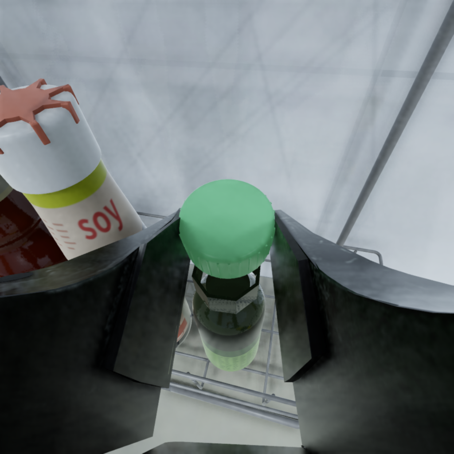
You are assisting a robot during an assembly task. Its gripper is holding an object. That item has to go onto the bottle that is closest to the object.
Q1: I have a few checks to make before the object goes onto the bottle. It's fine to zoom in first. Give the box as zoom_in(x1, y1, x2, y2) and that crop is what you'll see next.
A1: zoom_in(140, 170, 310, 340)
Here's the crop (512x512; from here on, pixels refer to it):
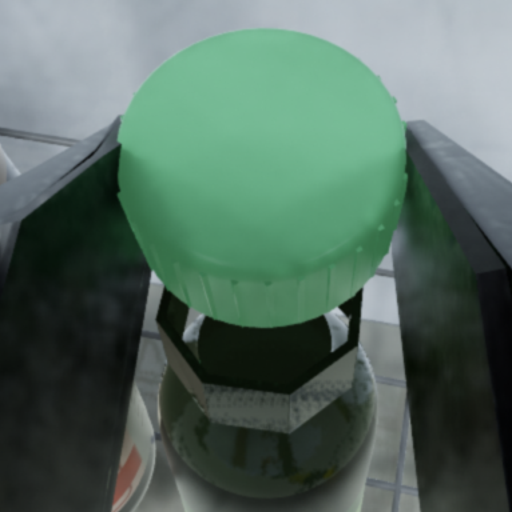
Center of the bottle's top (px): (263, 294)
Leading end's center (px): (265, 203)
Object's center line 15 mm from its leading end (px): (260, 149)
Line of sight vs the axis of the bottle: 29°
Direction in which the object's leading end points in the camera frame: [0.04, 0.48, 0.87]

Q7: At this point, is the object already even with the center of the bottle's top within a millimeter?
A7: No
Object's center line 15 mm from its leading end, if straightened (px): (260, 134)
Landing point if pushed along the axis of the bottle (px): (267, 247)

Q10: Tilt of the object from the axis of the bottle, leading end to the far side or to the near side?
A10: Far side

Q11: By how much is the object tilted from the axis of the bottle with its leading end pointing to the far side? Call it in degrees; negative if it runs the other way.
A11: 9

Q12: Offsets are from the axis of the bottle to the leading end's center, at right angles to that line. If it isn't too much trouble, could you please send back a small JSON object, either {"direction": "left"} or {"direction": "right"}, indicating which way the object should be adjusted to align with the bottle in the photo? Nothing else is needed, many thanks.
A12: {"direction": "left"}

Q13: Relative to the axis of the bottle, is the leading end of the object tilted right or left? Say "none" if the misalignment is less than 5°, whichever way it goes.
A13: none

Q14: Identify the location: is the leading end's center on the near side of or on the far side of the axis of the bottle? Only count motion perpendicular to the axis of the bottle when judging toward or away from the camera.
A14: Far side
